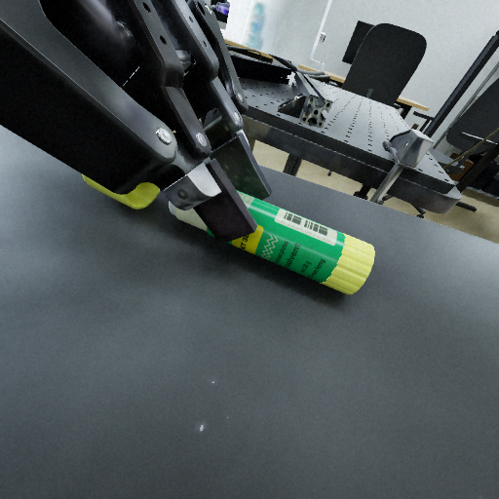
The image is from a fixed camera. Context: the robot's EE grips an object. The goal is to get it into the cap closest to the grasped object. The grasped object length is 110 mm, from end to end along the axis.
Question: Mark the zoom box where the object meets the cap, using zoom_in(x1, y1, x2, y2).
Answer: zoom_in(80, 50, 350, 320)
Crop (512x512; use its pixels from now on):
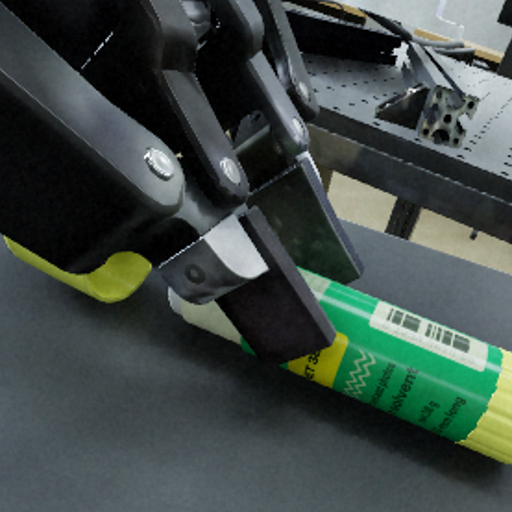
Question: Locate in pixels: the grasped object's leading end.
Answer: [191, 276]
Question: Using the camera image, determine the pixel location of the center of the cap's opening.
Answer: [123, 255]
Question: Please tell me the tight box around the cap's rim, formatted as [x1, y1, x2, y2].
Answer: [86, 209, 153, 298]
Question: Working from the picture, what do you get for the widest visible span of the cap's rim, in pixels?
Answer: 92 px
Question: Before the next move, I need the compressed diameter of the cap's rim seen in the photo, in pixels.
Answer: 62 px
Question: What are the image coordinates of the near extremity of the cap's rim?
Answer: [91, 241]
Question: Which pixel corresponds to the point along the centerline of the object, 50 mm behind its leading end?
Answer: [338, 337]
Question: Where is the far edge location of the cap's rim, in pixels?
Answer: [148, 267]
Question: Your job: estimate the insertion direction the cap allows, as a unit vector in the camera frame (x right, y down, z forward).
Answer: [-0.89, -0.44, 0.14]
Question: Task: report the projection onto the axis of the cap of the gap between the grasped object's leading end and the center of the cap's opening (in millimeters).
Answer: 18.9 mm
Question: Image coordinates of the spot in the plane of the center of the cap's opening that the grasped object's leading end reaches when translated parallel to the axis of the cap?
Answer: [140, 251]
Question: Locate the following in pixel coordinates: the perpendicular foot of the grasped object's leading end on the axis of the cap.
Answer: [175, 281]
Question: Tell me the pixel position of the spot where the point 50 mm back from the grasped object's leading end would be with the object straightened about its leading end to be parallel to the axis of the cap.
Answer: [334, 345]
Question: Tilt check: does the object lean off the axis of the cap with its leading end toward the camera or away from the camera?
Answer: toward
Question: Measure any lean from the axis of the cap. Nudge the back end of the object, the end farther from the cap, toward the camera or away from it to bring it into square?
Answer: Toward the camera
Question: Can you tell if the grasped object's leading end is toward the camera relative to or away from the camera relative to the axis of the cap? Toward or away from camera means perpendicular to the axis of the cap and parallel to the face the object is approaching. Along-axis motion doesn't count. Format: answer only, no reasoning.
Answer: away
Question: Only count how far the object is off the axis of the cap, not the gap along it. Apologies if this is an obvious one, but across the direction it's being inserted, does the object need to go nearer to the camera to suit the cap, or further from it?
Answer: nearer
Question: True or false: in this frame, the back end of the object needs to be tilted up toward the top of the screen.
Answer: False
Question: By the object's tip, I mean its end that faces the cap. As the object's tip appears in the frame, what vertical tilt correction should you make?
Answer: Tip tilted up
